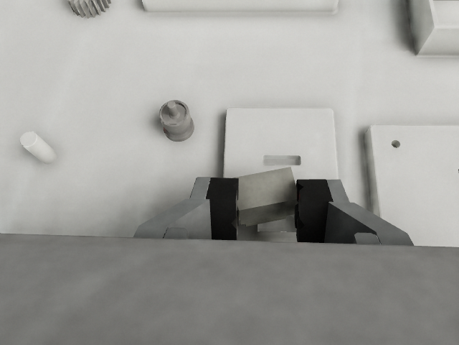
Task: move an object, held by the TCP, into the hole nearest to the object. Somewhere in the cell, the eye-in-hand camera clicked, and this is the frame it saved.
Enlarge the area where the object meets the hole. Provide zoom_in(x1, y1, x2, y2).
zoom_in(190, 140, 350, 300)
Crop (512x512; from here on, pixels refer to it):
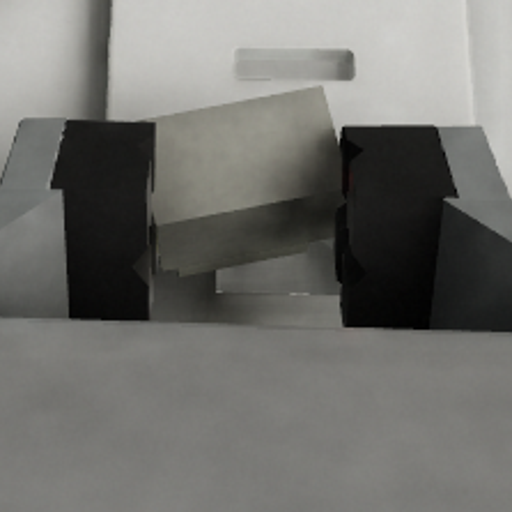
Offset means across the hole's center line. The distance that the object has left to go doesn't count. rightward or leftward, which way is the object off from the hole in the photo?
leftward
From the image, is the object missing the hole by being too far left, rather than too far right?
Yes
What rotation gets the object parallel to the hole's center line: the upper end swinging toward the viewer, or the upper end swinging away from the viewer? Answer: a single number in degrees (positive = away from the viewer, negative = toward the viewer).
-3
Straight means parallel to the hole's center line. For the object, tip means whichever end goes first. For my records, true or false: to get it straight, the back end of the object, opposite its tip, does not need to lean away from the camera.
True
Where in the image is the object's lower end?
[236, 234]
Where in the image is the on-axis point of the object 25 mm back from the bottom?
[240, 158]
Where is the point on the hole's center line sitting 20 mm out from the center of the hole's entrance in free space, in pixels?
[304, 209]
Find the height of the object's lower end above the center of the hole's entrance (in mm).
4 mm
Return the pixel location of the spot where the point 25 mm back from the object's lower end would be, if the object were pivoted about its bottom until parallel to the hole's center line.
[246, 170]
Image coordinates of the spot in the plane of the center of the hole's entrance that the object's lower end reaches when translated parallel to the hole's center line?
[234, 243]
